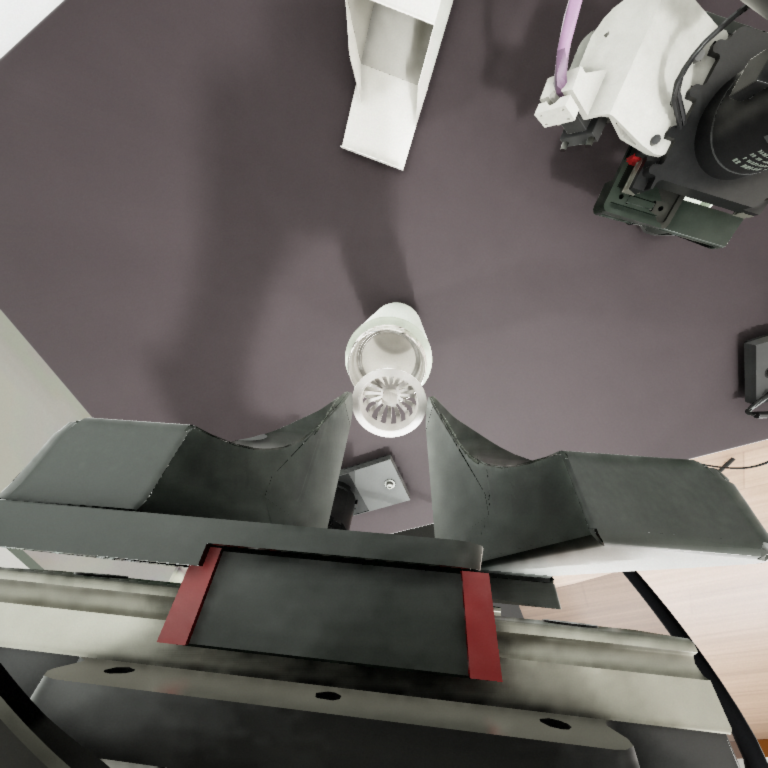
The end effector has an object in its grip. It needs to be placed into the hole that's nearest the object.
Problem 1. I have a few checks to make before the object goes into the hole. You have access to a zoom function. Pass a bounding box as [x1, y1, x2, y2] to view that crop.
[310, 290, 510, 490]
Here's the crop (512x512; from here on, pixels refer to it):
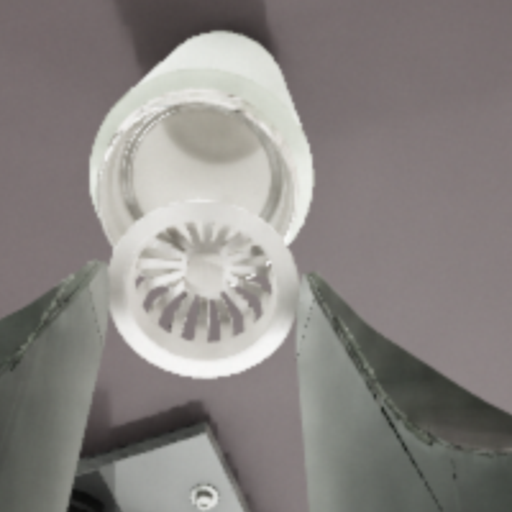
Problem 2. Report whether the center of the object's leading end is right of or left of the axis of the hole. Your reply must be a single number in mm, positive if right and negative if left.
5.5
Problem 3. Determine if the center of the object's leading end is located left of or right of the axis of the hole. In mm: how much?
5.5 mm right
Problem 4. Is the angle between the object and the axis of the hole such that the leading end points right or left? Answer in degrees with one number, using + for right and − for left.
0
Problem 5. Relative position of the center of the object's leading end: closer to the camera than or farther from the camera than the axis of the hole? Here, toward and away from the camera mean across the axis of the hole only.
farther
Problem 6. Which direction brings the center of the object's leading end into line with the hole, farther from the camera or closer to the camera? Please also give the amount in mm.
12.4 mm closer
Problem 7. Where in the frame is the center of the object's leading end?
[206, 264]
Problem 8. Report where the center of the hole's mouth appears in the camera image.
[195, 200]
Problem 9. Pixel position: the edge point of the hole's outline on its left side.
[100, 182]
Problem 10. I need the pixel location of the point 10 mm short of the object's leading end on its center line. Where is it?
[203, 280]
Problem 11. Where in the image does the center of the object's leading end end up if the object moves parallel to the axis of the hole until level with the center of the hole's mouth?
[208, 250]
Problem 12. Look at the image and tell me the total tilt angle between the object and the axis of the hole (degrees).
0
